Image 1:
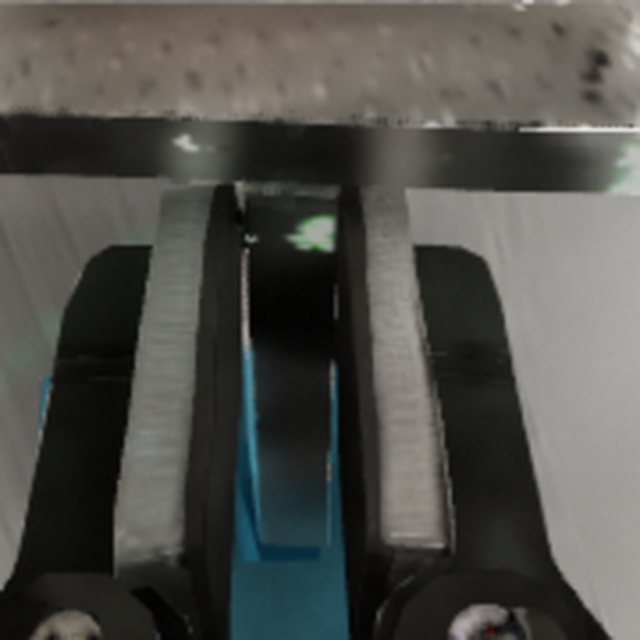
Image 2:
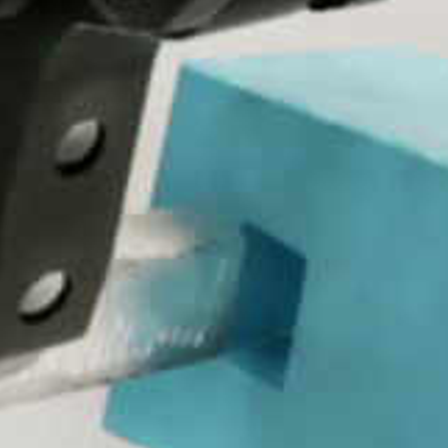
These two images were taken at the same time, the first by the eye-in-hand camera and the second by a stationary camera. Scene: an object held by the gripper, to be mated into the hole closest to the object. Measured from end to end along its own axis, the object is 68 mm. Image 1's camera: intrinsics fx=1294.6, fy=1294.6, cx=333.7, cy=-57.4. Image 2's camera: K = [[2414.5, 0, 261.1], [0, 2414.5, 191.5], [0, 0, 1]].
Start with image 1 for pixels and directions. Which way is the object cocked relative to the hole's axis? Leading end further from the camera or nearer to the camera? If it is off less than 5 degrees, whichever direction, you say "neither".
neither
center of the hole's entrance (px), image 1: (272, 497)
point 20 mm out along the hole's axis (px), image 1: (251, 411)

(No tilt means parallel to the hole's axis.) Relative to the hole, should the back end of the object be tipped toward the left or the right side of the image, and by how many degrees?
Toward the left side, 5.8 degrees

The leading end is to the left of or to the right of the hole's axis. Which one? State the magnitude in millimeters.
right, 1.9 mm
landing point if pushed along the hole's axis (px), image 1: (294, 519)

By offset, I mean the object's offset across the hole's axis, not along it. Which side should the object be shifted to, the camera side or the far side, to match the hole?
The far side, 3.3 mm.

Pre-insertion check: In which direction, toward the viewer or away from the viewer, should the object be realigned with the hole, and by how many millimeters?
Away from the viewer, 3.3 mm
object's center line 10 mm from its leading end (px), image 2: (144, 290)
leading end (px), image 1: (288, 491)
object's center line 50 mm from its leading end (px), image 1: (282, 201)
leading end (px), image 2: (211, 278)
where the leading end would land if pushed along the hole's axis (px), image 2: (250, 270)
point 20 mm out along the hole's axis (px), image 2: (146, 331)
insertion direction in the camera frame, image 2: [0.57, -0.09, 0.82]
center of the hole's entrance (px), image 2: (261, 305)
